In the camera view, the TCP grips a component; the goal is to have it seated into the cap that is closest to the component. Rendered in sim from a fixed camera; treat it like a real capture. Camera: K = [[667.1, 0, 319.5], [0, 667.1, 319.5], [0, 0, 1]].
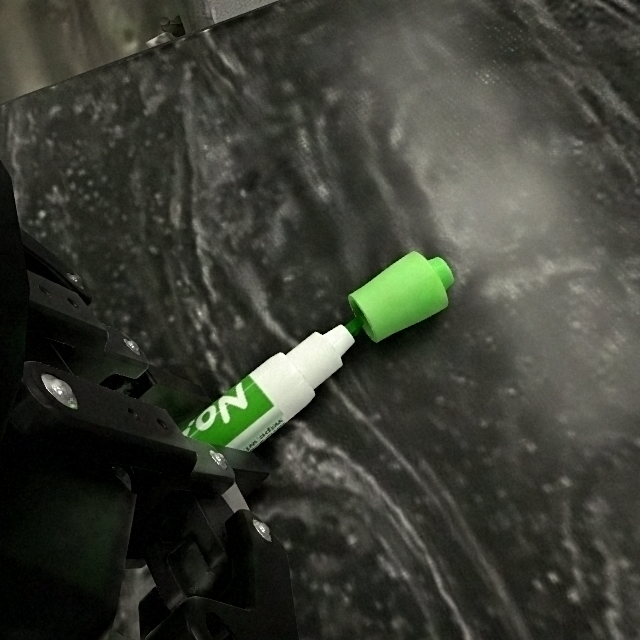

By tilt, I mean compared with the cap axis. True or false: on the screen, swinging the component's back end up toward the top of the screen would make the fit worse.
False
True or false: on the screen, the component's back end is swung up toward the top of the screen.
False
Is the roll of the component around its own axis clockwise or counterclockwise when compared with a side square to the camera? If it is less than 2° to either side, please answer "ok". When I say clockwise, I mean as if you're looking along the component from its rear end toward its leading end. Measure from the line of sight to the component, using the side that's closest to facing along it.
Counterclockwise
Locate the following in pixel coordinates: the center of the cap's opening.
(362, 319)
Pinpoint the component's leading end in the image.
(360, 321)
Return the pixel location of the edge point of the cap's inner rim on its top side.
(350, 299)
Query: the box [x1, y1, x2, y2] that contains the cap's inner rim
[350, 299, 374, 338]
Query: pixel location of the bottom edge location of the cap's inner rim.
(373, 338)
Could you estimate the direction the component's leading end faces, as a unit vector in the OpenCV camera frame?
[0.77, -0.62, 0.17]
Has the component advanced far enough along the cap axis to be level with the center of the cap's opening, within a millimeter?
Yes
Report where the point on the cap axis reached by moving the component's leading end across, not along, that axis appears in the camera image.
(360, 320)
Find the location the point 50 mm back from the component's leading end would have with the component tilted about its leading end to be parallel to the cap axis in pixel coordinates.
(205, 412)
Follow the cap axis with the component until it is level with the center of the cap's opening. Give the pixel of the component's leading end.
(362, 320)
